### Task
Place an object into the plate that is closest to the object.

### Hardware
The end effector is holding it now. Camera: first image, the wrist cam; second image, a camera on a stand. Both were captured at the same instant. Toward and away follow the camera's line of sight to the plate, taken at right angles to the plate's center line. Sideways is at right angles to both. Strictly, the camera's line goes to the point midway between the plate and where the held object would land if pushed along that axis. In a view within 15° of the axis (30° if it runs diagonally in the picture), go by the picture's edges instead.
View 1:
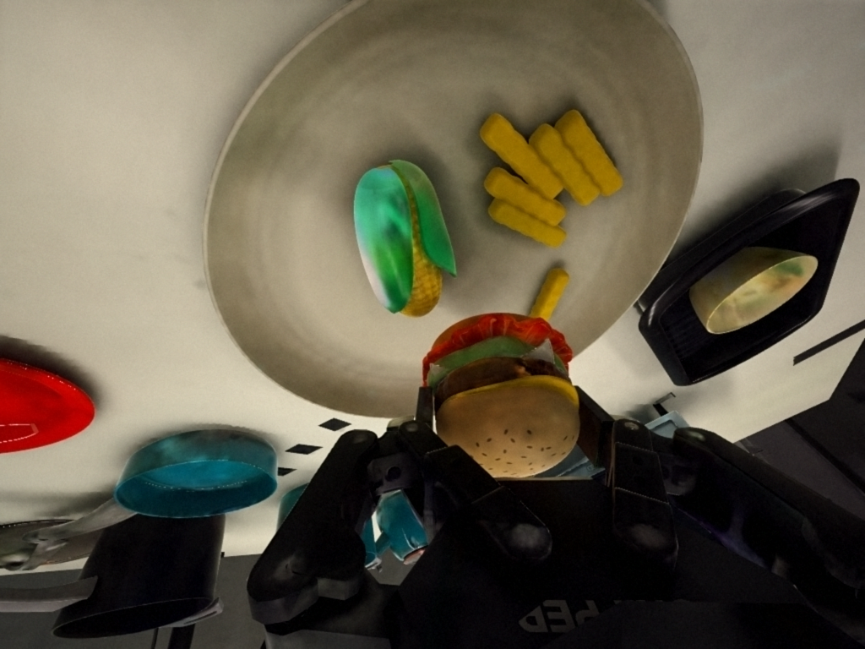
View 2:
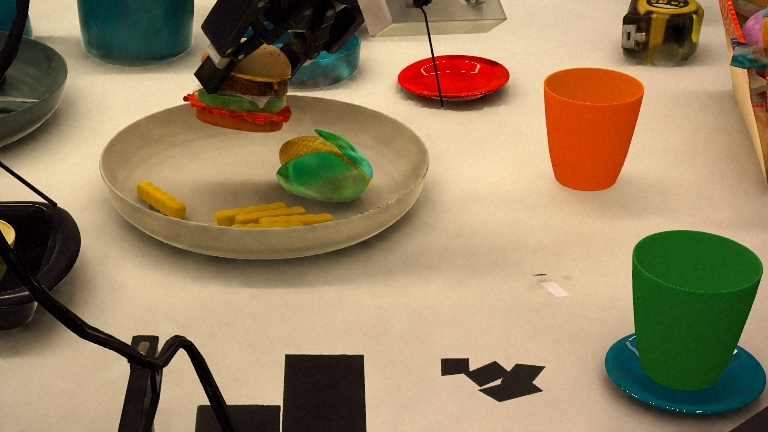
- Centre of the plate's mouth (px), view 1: (474, 298)
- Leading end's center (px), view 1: (490, 352)
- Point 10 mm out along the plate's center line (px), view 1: (480, 310)
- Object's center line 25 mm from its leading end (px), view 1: (496, 391)
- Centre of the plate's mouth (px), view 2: (266, 155)
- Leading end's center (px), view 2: (238, 123)
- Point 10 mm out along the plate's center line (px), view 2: (265, 142)
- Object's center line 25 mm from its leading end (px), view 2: (242, 90)
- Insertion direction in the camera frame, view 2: [-0.02, 0.90, 0.44]
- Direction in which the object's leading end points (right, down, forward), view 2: [-0.14, 0.96, 0.23]
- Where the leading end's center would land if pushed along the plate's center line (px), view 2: (239, 148)
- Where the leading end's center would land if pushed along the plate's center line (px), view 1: (477, 326)
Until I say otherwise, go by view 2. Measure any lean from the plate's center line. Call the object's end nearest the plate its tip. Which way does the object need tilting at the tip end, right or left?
Right
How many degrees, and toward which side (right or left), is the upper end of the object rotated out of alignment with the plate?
8.0° to the right
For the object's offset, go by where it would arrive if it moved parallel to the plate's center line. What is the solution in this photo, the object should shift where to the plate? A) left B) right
B
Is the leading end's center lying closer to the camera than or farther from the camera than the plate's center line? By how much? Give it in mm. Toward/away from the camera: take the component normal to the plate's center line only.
13.9 mm farther
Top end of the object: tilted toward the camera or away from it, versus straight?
Away
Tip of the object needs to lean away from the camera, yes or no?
Yes
